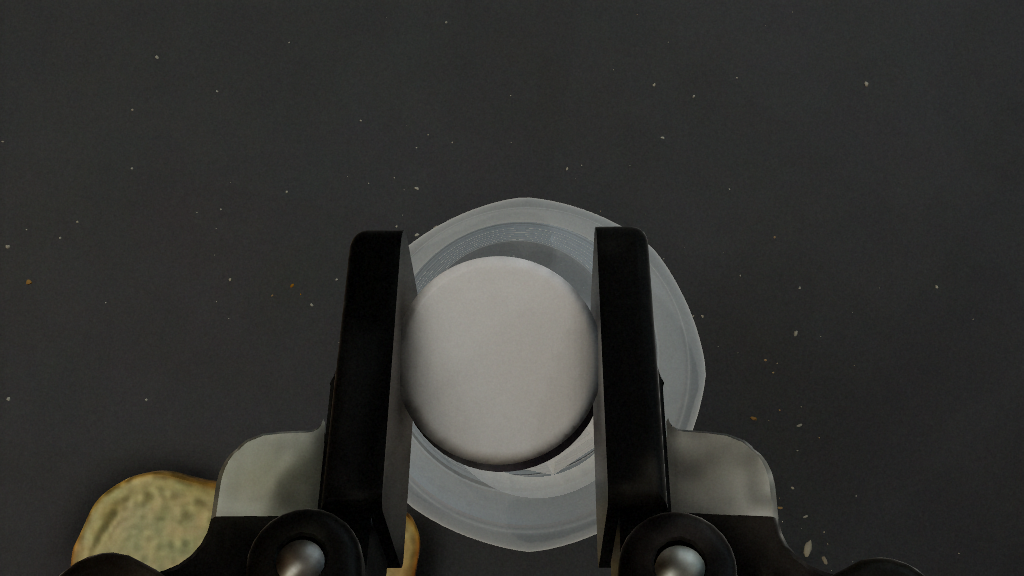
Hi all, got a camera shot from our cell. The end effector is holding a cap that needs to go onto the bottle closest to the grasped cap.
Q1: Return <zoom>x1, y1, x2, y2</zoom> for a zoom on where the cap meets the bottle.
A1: <zoom>290, 176, 690, 576</zoom>
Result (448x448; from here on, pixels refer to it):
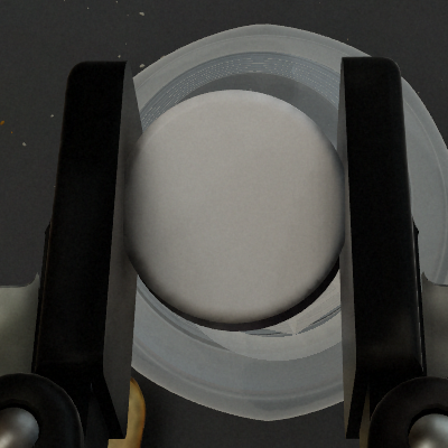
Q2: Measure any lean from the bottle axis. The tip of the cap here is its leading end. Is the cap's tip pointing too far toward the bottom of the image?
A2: Yes
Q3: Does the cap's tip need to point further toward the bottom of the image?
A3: No
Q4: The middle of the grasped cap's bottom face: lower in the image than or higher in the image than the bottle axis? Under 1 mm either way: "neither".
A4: higher
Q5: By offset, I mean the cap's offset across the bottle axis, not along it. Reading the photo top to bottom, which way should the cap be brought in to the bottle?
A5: Toward the bottom
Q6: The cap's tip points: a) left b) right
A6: b
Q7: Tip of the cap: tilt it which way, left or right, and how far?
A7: 2° to the left
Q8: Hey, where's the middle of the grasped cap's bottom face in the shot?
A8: (237, 215)
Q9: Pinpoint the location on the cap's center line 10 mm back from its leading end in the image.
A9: (234, 208)
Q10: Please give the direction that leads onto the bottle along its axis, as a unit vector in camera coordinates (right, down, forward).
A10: [-0.01, 0.01, 1.00]
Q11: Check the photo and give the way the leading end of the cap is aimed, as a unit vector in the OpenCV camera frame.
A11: [0.02, 0.15, 0.99]
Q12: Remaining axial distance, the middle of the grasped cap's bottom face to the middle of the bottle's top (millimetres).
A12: Hard to tell from nearly end-on: roughly 0 to 12 mm. A look from the side would help.
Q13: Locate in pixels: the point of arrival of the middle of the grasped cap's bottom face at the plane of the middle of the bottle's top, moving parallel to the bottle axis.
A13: (237, 214)
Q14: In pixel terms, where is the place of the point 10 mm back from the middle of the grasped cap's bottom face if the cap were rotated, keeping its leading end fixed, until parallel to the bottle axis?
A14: (237, 221)
